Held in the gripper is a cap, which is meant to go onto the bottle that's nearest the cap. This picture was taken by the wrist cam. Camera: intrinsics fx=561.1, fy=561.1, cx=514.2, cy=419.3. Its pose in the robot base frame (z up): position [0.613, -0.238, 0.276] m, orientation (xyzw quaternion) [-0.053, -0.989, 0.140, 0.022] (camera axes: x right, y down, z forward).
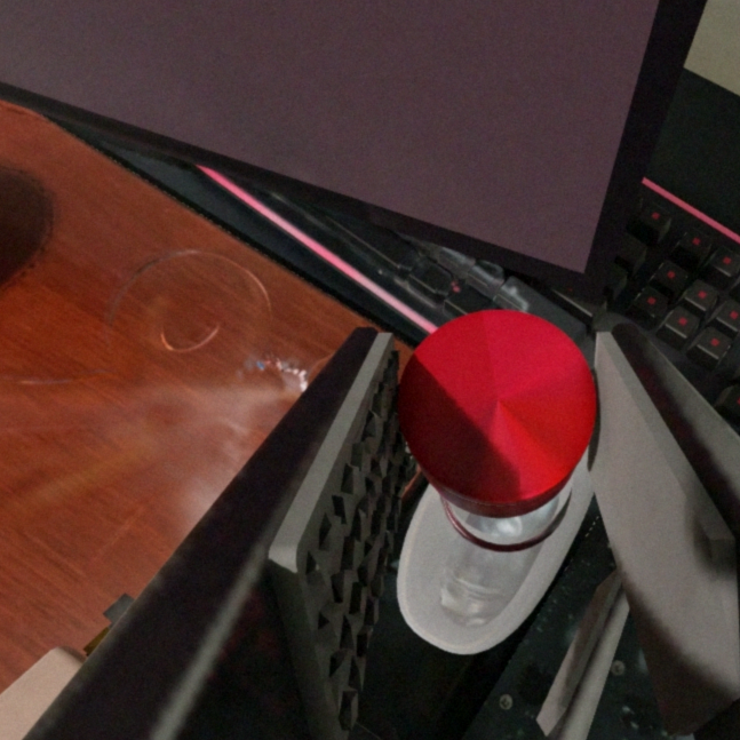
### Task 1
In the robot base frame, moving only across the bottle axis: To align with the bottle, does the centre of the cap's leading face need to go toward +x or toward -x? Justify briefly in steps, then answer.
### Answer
Move to the right ≈ 1.6 mm, along [-0.99, 0.11, 0.00]
Move toward the bottom of the picture ≈ 5.2 mm, along [0.11, 0.99, 0.00]
x: 1.6 × -0.99 + 5.2 × 0.11 = -1.0 mm
Final answer: -x
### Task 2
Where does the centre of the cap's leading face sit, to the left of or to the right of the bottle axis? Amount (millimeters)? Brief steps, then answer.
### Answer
Lower end at (498, 431), bottle at (507, 469)
Gap along the axis ≈ 8.1 mm
Pushed straight on, it lands at (498, 442)
Its miss has a component of 8.7 px to the left
Scale that way ≈ 5.3 px/mm
Offset = 8.7 / 5.3 = 1.6 mm
Final answer: 1.6 mm left
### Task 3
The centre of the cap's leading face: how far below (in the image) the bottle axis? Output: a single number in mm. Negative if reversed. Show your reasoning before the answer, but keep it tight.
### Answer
Lower end at (498, 431), bottle at (507, 469)
Gap along the axis ≈ 8.1 mm
Pushed straight on, it lands at (498, 442)
Its miss has a component of 26.8 px toward the top of the picture
Scale that way ≈ 5.18 px/mm
Offset = 26.8 / 5.18 = 5.2 mm
Final answer: -5.2
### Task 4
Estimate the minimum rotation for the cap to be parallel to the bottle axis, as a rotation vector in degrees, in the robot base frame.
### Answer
[0, 0, 0]
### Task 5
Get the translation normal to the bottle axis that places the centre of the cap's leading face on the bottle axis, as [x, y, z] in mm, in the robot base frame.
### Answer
[-1.1, 5.3, 0.0]
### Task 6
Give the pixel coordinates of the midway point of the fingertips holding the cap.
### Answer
(497, 402)
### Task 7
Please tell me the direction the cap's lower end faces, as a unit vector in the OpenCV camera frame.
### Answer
[-0.03, 0.27, 0.96]
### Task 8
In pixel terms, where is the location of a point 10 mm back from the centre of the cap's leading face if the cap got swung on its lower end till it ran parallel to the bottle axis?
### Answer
(498, 414)
